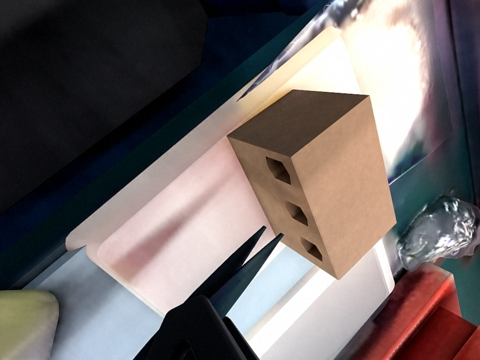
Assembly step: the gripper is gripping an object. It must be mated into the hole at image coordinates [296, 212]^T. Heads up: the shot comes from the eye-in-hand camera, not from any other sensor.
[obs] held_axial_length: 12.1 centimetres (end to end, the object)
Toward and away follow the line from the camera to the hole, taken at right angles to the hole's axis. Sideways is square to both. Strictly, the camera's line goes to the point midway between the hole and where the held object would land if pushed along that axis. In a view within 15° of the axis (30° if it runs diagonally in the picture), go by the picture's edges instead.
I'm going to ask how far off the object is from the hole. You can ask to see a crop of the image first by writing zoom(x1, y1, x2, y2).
zoom(170, 120, 350, 300)
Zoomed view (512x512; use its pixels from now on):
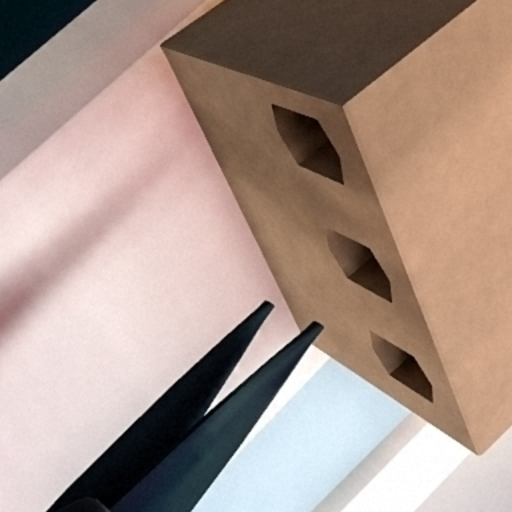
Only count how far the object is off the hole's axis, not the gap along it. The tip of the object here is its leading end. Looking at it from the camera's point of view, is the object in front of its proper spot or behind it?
front
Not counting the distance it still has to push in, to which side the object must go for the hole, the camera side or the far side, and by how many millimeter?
To the far side, 9.0 mm.
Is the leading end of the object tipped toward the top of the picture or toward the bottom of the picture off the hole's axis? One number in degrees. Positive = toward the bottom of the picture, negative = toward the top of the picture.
-8
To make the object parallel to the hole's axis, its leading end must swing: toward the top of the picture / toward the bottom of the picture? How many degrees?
down, 8 deg
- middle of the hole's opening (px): (358, 264)
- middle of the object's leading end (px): (294, 312)
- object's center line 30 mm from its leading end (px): (140, 490)
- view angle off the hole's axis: 69 deg
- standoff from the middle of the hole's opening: 14.8 mm
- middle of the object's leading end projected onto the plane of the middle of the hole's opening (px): (372, 244)
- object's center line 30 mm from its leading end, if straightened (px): (116, 464)
